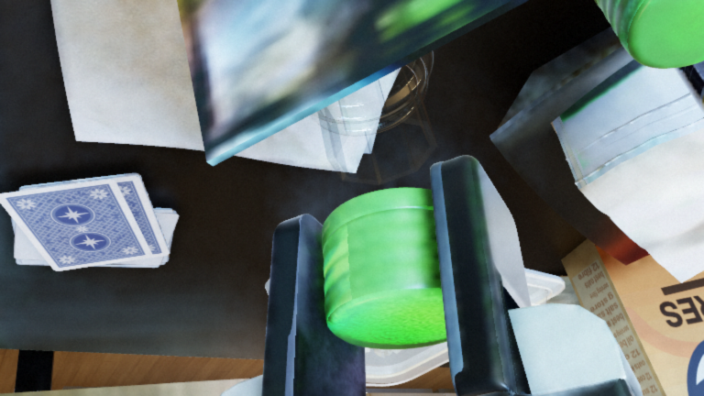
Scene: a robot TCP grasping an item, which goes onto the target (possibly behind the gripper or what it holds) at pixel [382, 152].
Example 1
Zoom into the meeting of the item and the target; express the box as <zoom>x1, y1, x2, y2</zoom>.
<zoom>270, 56, 610, 396</zoom>
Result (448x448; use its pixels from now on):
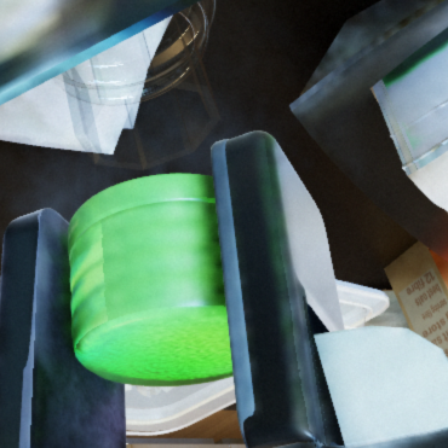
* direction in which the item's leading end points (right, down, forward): [-0.05, -0.84, 0.54]
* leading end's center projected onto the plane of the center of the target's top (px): (143, 135)
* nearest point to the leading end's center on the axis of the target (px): (172, 218)
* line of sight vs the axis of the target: 53°
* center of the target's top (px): (148, 126)
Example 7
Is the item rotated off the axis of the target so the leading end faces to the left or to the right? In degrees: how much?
8° right
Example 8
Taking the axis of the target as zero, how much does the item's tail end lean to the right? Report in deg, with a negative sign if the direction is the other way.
-8
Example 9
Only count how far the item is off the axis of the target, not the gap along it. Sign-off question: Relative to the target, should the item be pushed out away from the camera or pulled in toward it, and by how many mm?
In toward the camera, 2 mm
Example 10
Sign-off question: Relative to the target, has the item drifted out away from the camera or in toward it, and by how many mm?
Out away from the camera, 2 mm
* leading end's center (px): (166, 226)
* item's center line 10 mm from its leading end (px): (173, 296)
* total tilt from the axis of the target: 8°
